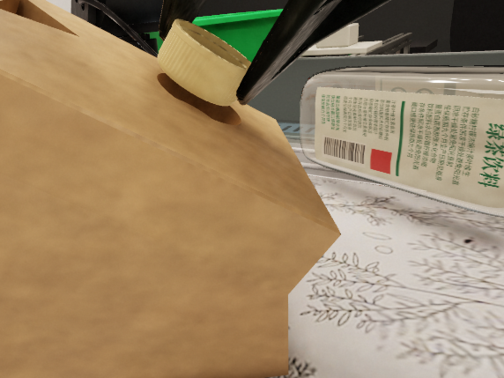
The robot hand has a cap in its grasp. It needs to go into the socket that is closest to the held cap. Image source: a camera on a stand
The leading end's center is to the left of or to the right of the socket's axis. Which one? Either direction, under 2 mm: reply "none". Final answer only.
left
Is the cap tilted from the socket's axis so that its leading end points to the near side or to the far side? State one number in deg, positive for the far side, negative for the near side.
2
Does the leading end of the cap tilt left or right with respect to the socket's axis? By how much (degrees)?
left, 3 degrees
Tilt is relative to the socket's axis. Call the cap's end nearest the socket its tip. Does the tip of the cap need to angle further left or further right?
Further right
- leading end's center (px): (194, 81)
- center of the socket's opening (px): (199, 98)
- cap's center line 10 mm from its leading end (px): (210, 54)
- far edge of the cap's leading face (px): (200, 72)
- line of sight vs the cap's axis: 75 degrees
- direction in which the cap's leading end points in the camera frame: [-0.49, 0.74, 0.46]
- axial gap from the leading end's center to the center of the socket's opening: 4 mm
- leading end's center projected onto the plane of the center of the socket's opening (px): (188, 91)
